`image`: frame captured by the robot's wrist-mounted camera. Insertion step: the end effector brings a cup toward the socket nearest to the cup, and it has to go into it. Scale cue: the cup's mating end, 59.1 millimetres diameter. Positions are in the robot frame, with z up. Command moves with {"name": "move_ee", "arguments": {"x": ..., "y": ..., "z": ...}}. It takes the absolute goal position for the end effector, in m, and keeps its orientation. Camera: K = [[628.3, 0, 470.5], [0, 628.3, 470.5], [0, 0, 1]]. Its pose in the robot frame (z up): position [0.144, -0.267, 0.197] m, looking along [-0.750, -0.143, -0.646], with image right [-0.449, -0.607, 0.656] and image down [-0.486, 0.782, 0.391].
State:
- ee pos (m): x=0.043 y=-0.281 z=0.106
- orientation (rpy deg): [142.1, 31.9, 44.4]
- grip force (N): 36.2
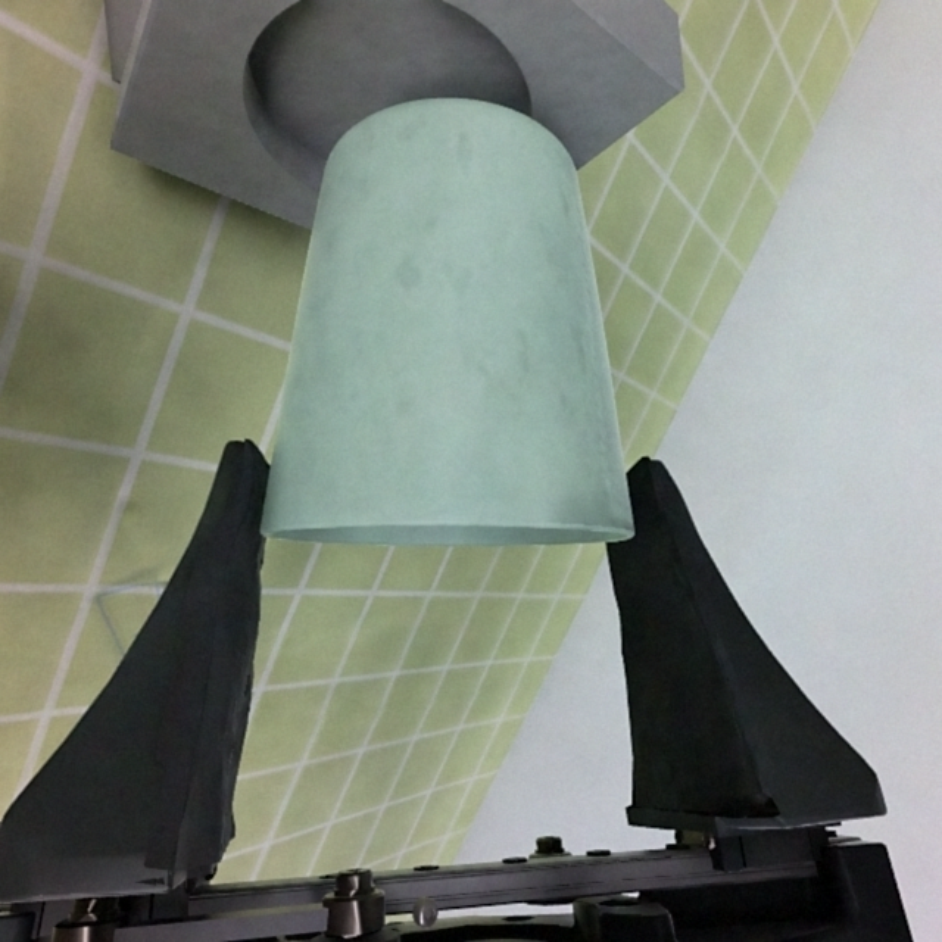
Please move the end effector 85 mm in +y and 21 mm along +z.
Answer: {"name": "move_ee", "arguments": {"x": 0.043, "y": -0.196, "z": 0.127}}
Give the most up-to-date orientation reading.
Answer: [142.1, 31.9, 44.4]
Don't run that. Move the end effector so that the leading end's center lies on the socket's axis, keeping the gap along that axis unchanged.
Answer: {"name": "move_ee", "arguments": {"x": 0.056, "y": -0.274, "z": 0.102}}
